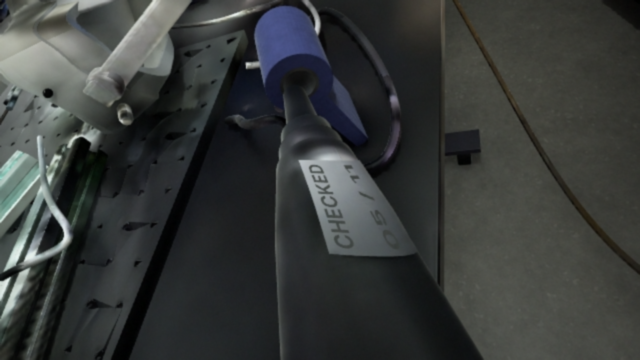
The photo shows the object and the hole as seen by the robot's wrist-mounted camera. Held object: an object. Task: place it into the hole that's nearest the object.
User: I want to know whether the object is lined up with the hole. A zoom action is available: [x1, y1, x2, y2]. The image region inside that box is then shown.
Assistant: [210, 0, 380, 170]
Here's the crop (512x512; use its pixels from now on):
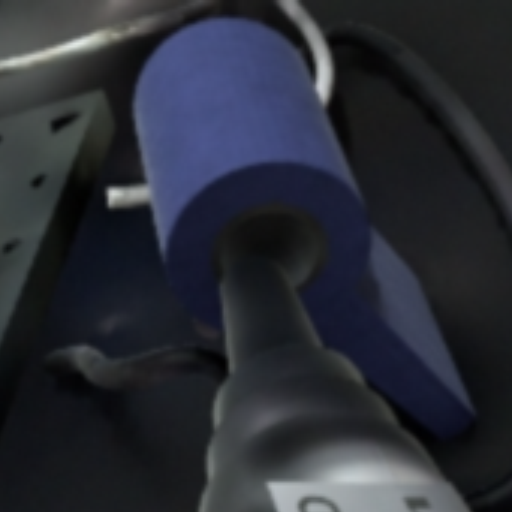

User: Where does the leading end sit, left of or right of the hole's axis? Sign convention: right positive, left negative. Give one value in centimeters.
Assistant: -0.35

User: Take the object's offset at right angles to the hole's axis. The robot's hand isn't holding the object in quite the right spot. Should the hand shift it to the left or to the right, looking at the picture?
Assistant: It should shift it to the right.

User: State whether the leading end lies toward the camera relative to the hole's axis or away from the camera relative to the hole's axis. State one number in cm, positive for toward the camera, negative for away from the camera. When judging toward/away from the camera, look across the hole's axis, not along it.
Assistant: 0.73

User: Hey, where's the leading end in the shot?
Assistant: (254, 285)

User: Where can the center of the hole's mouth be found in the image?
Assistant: (270, 255)

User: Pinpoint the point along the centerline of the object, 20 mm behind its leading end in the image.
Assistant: (278, 366)

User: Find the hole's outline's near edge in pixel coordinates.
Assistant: (258, 214)

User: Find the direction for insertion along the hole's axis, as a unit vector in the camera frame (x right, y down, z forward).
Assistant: [-0.21, -0.74, 0.63]

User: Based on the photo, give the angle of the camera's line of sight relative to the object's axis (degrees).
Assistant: 33

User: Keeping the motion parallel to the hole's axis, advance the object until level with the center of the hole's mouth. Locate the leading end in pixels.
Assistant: (237, 224)

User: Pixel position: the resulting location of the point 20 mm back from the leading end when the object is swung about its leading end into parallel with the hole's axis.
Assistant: (279, 375)

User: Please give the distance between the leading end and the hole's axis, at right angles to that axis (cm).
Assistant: 0.81
